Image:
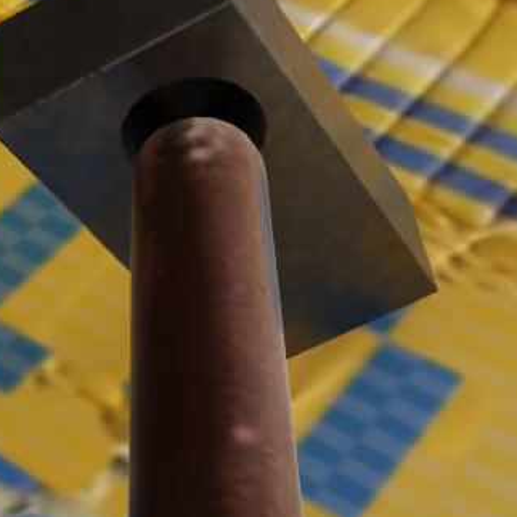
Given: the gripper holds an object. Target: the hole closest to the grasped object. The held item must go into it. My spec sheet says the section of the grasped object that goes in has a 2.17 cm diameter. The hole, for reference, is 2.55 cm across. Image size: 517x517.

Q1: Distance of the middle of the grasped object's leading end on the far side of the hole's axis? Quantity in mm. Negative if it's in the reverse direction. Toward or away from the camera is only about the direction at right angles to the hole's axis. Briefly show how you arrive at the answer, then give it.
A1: Leading end at (198,165), hole at (193,134)
Gap along the axis ≈ 12.8 mm
Pushed straight in, it lands at (189,114)
Its miss has a component of 20.4 px nearer to the camera
Scale that way ≈ 4.32 px/mm
Offset = 20.4 / 4.32 = 4.7 mm
=> -4.7

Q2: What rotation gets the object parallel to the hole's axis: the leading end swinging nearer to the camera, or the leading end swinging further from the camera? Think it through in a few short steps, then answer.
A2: If it were straight, the object would be seen about 43° from end-on
It's seen about 39° from end-on
Its rear end leans 43 - 39 = 4° nearer to the camera, so its leading end points further from the camera
=> Nearer
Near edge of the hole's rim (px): (184,78)
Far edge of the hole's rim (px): (202,186)
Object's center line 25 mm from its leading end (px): (203,269)
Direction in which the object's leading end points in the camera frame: [-0.07, -0.66, 0.75]
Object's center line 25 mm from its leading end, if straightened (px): (216,276)
